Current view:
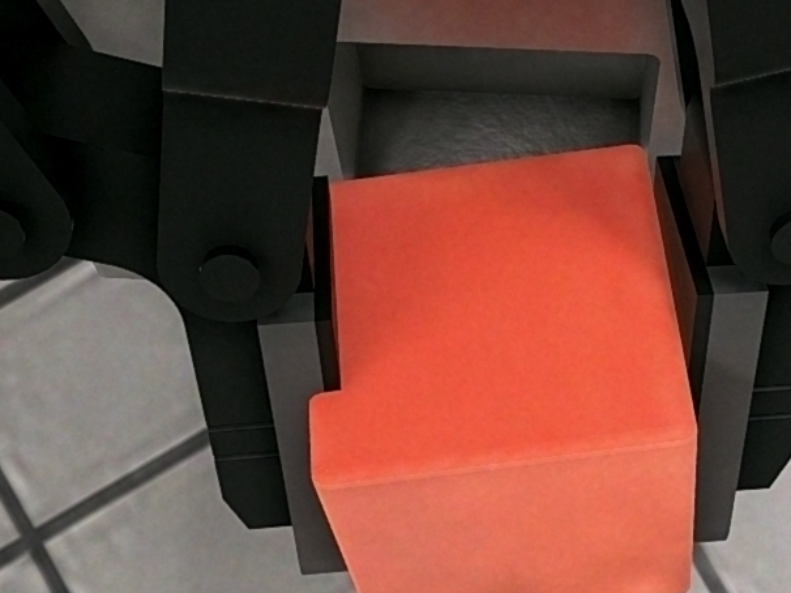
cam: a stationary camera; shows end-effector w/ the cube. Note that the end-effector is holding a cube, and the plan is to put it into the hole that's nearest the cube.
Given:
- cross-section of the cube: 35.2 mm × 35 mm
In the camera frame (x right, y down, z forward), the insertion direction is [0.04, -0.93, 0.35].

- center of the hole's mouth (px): (491, 141)
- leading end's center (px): (488, 264)
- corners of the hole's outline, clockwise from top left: (312, 40), (661, 54), (637, 225), (350, 213)
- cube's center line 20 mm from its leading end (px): (505, 416)
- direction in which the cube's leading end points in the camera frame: [-0.11, -0.86, 0.51]
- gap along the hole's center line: 16 mm
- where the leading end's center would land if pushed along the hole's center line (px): (496, 140)
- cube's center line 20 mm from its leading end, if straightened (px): (478, 431)
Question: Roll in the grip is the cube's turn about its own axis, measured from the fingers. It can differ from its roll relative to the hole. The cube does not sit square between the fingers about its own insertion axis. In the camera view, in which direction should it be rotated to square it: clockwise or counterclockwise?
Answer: Clockwise
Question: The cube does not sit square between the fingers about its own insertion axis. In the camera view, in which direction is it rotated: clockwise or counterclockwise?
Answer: Counterclockwise
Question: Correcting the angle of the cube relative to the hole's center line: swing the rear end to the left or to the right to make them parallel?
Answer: left
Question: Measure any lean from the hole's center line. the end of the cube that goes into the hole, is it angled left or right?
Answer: left
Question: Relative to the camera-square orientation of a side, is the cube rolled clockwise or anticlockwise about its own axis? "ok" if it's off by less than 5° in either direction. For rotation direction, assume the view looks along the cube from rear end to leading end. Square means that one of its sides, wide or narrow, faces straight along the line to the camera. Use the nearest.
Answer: ok
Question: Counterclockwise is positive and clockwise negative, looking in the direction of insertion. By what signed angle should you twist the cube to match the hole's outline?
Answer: -4.0°
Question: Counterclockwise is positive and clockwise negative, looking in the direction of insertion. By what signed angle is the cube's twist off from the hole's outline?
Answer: +4.0°
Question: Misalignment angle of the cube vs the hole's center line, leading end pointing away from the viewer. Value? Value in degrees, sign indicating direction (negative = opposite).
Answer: 10.5
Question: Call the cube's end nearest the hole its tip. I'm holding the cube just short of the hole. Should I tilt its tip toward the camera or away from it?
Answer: Toward the camera.
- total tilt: 13.1°
